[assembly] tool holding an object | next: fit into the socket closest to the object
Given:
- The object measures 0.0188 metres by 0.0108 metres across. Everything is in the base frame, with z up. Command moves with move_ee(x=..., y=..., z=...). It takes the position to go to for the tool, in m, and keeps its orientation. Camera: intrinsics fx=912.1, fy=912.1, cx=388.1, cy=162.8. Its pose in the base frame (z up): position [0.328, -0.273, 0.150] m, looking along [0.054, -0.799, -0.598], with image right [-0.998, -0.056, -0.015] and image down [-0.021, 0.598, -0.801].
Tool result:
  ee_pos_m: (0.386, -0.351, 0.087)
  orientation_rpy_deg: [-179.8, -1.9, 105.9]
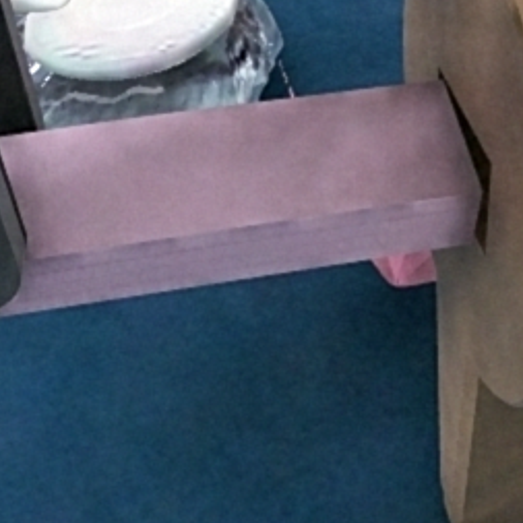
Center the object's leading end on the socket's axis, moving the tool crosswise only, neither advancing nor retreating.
move_ee(x=0.386, y=-0.351, z=0.087)
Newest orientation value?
[-179.8, -1.9, 105.9]
